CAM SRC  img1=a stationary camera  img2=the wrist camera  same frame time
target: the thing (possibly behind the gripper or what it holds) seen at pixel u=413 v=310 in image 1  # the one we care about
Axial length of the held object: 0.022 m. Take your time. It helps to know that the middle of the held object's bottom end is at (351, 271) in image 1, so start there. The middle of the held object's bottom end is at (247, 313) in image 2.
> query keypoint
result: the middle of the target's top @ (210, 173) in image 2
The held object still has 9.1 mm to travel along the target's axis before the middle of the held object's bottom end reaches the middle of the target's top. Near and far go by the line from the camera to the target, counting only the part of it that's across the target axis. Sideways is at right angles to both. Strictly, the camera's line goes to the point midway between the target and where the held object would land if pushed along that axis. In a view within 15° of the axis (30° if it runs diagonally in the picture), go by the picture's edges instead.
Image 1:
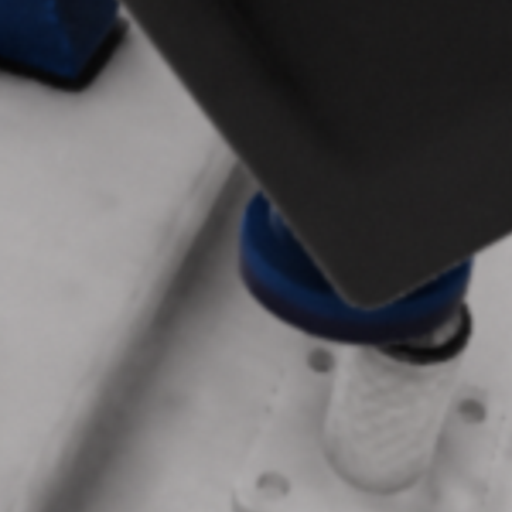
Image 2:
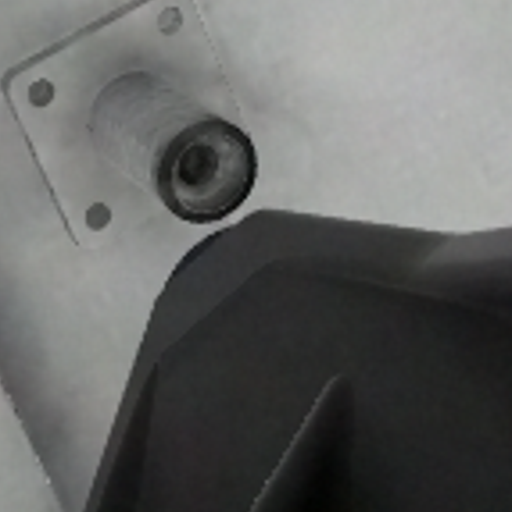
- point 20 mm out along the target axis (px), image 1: (475, 91)
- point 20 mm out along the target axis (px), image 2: (328, 258)
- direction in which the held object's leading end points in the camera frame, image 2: [-0.30, -0.15, 0.94]
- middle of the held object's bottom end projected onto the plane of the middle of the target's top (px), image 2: (197, 273)
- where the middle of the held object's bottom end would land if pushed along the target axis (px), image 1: (329, 366)

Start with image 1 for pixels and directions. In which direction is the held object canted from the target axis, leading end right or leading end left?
right

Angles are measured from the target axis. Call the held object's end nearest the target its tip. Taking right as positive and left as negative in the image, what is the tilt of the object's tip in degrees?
3°

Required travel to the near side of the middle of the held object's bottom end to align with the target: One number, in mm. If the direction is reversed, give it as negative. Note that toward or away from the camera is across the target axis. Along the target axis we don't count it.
-6.8

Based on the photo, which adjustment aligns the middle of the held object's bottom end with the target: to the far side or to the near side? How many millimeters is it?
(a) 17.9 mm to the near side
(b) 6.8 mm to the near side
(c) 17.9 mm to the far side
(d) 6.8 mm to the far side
d

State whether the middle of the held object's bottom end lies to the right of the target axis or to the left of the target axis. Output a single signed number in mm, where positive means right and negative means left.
-4.6

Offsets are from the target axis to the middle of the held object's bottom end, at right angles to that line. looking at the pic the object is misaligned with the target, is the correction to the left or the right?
to the right

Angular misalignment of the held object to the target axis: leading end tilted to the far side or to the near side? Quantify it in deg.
8° to the near side

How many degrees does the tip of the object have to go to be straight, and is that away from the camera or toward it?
8°, away from the camera

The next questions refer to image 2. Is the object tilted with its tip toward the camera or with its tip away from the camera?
It's tilted 8° with its tip away from the camera.

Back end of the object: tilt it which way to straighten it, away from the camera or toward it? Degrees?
Away from the camera, 8°

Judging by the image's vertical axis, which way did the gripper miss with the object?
Down

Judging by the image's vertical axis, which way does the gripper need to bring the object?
Up
